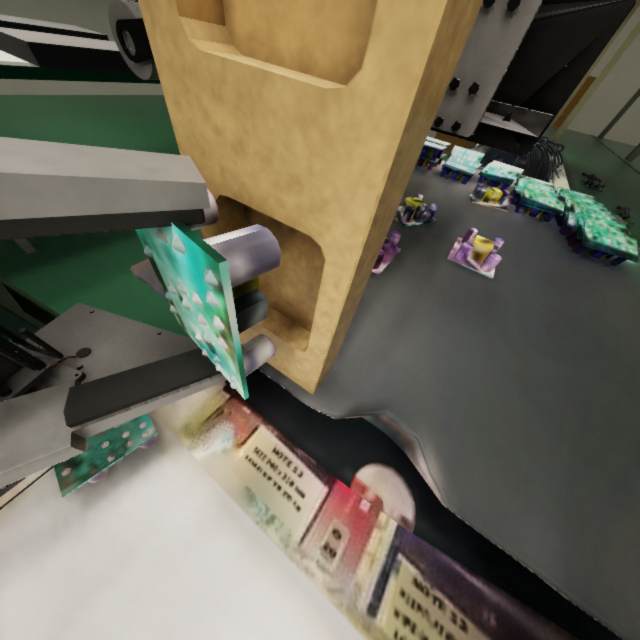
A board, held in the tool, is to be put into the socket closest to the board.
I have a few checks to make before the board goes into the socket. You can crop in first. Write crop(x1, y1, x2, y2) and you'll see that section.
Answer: crop(30, 100, 370, 440)
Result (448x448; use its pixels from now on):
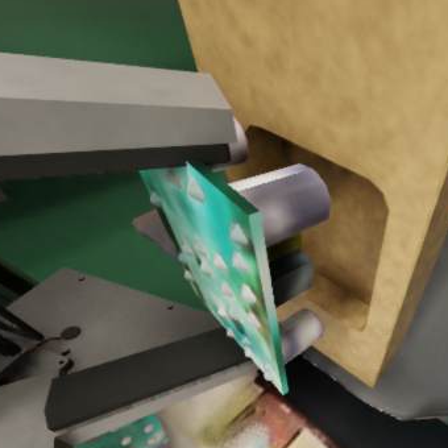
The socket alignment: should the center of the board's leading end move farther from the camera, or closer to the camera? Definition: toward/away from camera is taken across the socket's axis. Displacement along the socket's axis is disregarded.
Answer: farther
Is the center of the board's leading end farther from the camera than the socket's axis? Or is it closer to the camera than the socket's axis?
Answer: closer
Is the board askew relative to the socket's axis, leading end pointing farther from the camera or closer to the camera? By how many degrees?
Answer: 4.0° closer
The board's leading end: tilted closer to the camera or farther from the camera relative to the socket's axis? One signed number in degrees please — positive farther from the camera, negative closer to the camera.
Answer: -4.0
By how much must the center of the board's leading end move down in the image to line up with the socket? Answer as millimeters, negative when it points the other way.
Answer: +6
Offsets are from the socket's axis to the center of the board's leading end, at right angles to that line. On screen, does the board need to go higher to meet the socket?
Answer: No
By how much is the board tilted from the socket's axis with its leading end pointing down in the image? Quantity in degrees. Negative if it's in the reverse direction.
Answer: +9.1
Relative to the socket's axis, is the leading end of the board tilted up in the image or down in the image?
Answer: down
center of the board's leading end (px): (280, 239)
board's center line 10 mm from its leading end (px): (240, 257)
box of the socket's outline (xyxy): [239, 114, 393, 336]
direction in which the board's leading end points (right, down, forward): [0.66, -0.48, 0.58]
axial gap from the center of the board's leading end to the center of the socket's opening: 8 mm
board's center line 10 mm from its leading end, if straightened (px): (245, 263)
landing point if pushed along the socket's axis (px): (302, 224)
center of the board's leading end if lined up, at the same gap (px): (292, 263)
